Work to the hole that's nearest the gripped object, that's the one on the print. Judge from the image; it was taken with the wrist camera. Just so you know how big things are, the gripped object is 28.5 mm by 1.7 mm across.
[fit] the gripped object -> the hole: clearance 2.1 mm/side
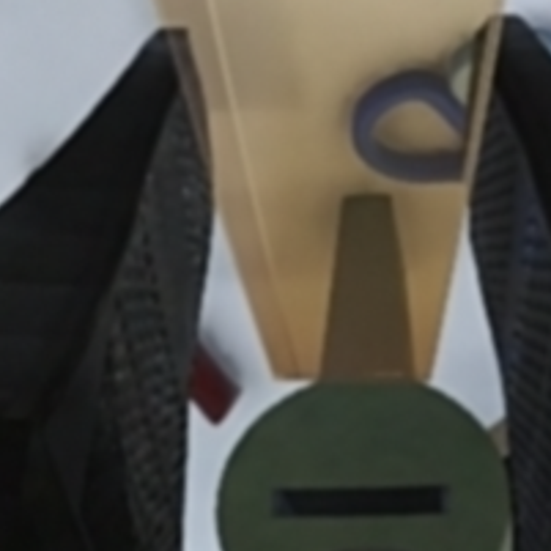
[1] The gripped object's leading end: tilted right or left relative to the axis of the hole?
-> Left
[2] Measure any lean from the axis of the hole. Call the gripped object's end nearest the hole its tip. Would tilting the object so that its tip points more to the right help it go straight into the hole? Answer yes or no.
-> yes
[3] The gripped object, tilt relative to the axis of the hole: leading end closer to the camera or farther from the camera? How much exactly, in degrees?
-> Farther, 12 deg
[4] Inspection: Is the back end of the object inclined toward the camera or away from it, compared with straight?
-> The back end is inclined 12° toward the camera.
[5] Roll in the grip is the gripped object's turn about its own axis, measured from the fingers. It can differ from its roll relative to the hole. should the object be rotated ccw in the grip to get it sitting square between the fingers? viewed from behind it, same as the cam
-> yes
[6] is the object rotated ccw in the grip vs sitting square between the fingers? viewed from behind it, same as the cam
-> no
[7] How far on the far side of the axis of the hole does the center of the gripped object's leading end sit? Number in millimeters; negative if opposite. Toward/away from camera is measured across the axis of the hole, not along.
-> +12.7
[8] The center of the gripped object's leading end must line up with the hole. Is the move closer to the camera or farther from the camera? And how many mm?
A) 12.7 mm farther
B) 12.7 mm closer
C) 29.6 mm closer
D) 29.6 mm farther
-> B
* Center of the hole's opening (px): (360, 502)
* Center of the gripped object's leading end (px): (352, 378)
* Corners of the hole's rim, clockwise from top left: (280, 489), (442, 485), (442, 513), (278, 516)
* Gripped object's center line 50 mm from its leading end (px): (346, 292)
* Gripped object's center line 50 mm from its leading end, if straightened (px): (306, 236)
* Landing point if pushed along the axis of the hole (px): (372, 437)
